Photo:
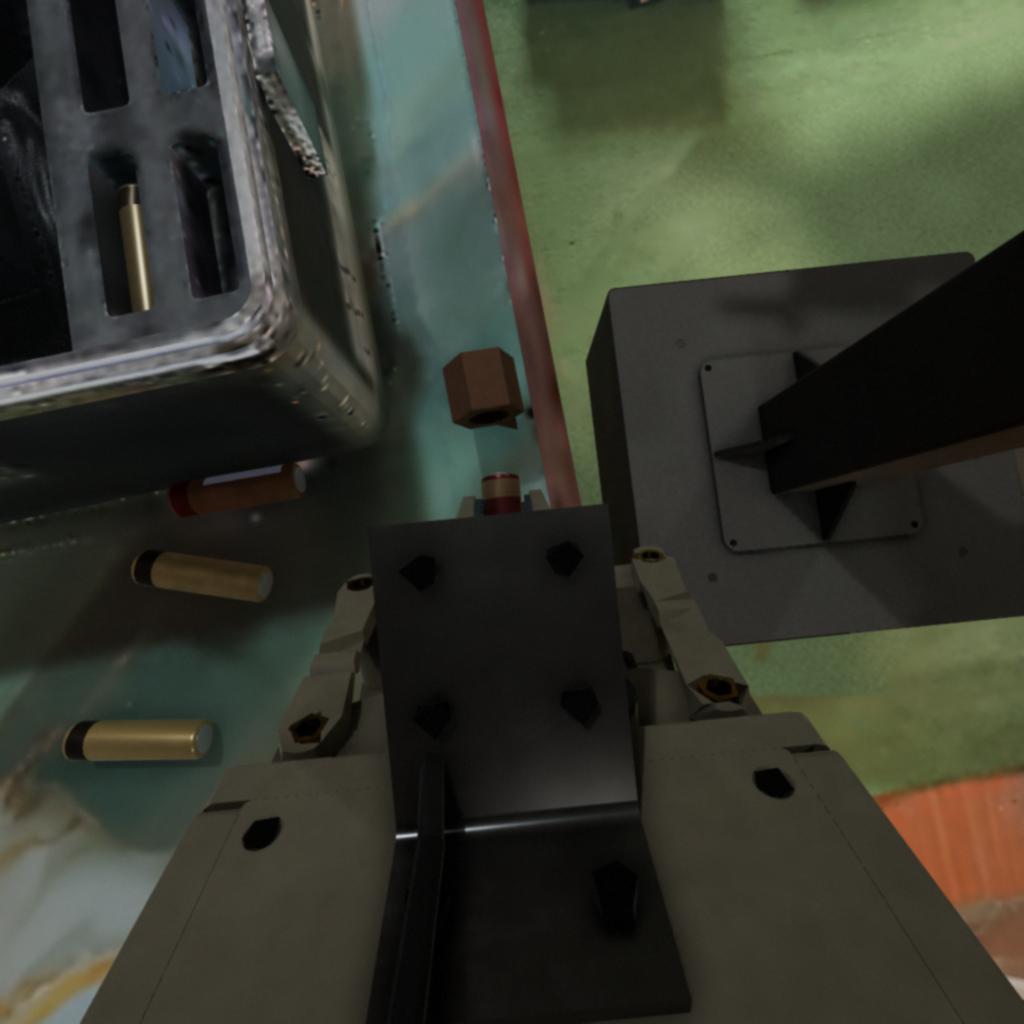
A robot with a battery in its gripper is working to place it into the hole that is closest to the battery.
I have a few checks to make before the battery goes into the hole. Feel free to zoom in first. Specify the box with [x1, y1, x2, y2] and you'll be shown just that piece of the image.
[410, 390, 560, 540]
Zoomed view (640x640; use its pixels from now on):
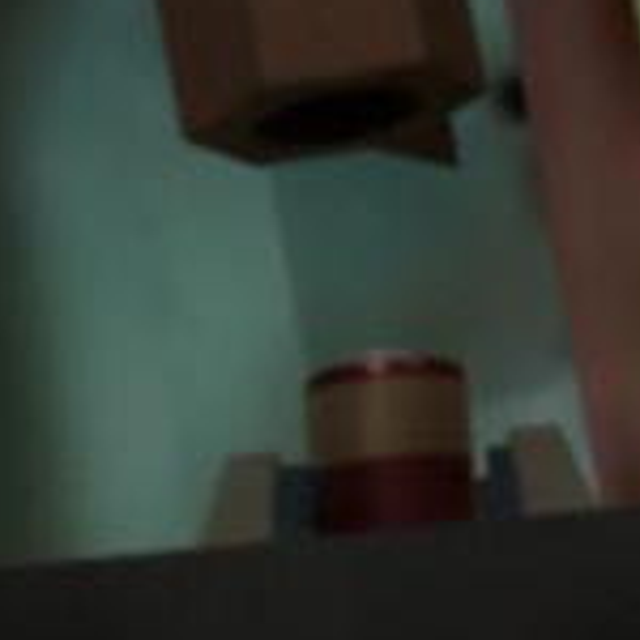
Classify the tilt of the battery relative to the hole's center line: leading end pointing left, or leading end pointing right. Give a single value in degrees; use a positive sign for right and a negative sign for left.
+6
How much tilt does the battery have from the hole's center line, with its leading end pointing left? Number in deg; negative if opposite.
-6
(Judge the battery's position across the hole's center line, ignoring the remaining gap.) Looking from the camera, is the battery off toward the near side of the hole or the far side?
Far side
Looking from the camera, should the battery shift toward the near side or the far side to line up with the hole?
Near side
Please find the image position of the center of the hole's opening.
(337, 118)
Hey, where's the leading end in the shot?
(381, 354)
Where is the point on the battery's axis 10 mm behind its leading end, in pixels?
(392, 470)
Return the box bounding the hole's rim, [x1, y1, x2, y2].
[250, 87, 423, 146]
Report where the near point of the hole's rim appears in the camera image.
(332, 92)
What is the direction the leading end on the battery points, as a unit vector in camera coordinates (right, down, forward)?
[-0.09, -0.99, 0.09]
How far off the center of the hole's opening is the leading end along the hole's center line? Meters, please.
0.0200 m
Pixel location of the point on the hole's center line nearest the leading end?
(383, 347)
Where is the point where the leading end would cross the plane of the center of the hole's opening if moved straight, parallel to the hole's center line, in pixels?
(336, 129)
